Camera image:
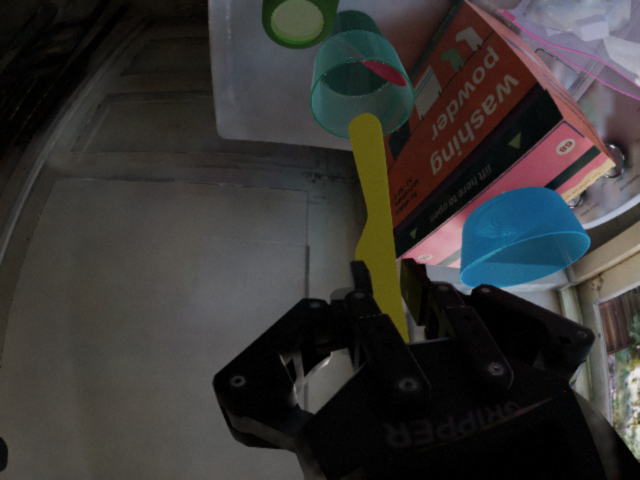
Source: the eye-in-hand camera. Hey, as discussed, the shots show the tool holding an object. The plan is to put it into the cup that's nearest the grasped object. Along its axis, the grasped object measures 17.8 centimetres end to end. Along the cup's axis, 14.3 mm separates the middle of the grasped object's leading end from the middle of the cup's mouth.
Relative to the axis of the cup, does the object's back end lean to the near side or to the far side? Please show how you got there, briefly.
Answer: If it were straight, the object would be seen about 40° from end-on
It's seen about 43° from end-on
Its back end leans 43 - 40 = 3° to the far side, so its leading end points to the near side
Final answer: far side
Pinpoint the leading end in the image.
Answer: (364, 113)
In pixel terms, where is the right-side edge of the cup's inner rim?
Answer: (412, 97)
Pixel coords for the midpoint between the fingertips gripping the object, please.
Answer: (381, 276)
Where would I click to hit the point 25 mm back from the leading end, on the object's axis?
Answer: (368, 136)
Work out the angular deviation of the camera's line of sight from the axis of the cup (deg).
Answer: 38
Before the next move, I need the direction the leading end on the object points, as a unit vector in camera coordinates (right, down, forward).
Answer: [-0.02, -0.91, 0.41]
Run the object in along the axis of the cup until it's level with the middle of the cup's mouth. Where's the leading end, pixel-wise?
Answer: (362, 103)
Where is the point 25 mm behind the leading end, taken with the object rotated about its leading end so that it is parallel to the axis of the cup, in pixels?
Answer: (367, 135)
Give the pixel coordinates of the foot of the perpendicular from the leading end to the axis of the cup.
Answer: (364, 114)
